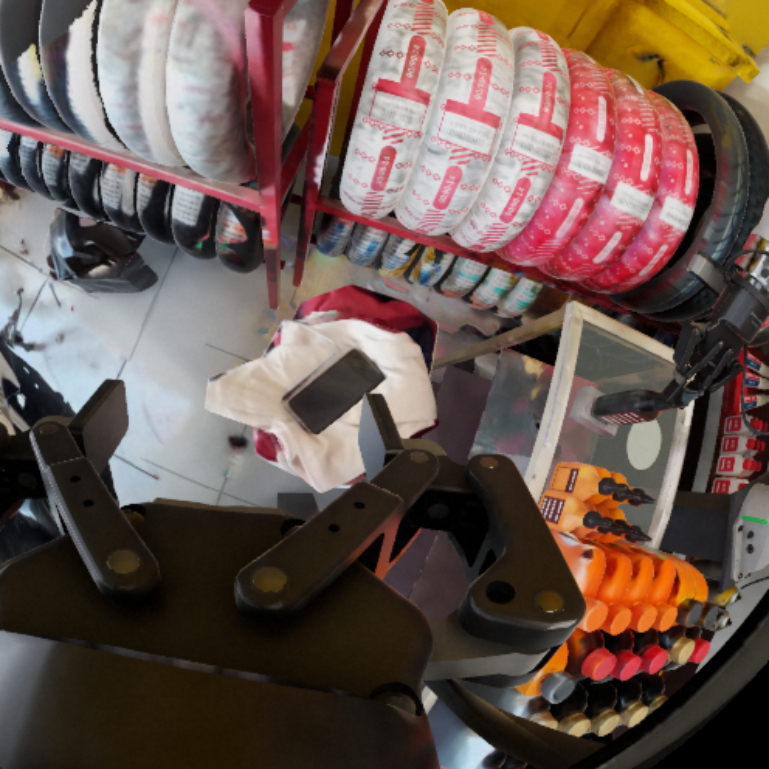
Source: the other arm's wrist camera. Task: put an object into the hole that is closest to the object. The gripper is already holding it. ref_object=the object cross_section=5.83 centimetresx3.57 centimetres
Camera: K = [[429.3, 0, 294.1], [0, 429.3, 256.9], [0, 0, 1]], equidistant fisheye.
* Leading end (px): [605, 411]
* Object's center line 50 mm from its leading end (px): [626, 407]
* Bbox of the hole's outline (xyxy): [588, 393, 618, 428]
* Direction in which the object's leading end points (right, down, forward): [-0.05, 0.38, 0.92]
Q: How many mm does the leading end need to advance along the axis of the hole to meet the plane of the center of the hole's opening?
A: Unclear from this far: probably 0 to 14 mm. A closer look would help.
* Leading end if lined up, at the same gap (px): [605, 411]
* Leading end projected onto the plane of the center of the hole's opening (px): [604, 411]
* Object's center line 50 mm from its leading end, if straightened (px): [626, 409]
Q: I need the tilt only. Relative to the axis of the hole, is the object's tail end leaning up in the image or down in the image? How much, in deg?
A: Up, 2°
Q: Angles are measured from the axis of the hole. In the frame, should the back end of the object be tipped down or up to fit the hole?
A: down
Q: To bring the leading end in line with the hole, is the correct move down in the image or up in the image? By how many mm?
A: Unclear from this view: somewhere between 6 mm up and 5 mm down. A closer look or another angle would help.
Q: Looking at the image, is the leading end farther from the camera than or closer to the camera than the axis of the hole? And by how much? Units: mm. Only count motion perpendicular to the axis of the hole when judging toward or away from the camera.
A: Hard to tell from this view: somewhere between 5 mm closer and 11 mm farther. I'd look again from closer, or from another side.
